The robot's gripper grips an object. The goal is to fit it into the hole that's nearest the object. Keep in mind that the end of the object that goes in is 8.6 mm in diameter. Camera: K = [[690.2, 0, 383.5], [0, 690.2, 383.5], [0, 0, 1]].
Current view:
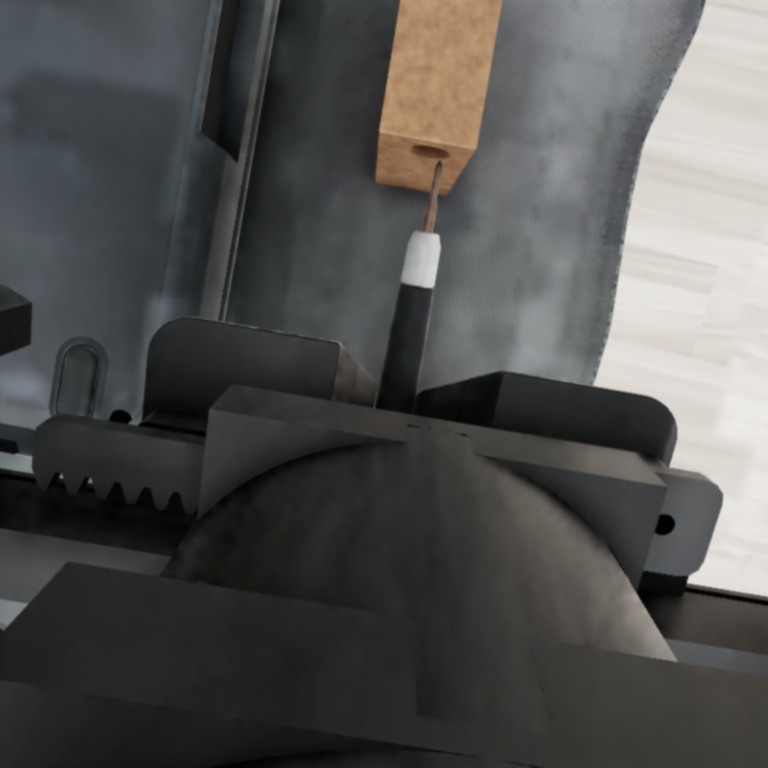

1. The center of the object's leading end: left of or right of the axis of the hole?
Right
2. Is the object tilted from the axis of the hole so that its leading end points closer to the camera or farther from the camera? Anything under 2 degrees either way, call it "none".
Closer
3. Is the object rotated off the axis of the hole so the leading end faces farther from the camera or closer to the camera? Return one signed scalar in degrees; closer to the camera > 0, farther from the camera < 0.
10.4
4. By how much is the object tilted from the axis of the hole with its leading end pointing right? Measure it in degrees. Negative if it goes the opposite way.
0.7
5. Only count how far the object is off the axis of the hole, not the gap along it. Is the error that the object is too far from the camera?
Yes
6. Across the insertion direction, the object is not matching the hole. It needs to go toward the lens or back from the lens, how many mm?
Toward the lens, 2.5 mm.
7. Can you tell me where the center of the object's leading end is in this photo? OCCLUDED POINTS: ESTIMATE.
[440, 157]
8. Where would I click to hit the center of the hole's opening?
[428, 152]
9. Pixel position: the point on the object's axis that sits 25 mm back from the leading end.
[420, 266]
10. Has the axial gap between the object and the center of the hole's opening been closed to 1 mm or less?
Yes
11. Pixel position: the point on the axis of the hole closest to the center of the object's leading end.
[428, 152]
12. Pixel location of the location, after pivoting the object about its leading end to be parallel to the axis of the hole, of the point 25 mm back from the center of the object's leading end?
[422, 266]
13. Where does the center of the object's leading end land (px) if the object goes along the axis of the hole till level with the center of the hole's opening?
[440, 156]
